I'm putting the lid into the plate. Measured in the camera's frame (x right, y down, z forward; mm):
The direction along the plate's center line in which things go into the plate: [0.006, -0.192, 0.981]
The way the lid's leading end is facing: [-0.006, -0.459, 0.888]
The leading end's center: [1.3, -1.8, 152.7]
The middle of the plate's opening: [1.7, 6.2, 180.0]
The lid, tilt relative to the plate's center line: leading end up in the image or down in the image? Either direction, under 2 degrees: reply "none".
up
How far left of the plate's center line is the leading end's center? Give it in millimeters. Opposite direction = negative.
0
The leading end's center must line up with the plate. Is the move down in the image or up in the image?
down
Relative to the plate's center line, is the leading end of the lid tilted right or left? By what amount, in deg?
1 degree left
